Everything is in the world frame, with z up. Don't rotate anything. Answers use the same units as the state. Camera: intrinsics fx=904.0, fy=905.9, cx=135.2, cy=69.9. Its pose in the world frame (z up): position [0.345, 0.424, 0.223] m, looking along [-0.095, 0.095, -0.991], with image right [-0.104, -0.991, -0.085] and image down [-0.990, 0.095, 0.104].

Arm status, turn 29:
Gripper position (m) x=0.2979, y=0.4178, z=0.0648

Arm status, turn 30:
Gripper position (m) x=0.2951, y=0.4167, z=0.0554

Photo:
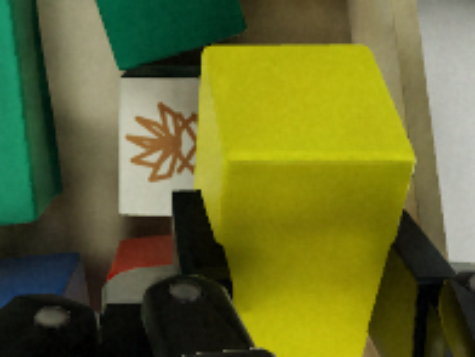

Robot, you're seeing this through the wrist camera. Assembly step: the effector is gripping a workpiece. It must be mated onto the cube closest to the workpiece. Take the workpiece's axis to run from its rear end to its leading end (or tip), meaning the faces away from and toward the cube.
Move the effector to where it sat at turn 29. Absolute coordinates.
x=0.2979, y=0.4178, z=0.0648
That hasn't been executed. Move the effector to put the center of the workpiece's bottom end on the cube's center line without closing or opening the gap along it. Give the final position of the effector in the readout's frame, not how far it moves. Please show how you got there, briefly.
Now at x=0.2951, y=0.4167, z=0.0554
Move by x=0.0018, y=0.0160, z=0.0000
x: 0.2951 + 0.0018 = 0.2969
y: 0.4167 + 0.0160 = 0.4327
z: 0.0554 + 0.0000 = 0.0554
Answer: x=0.2969, y=0.4327, z=0.0554
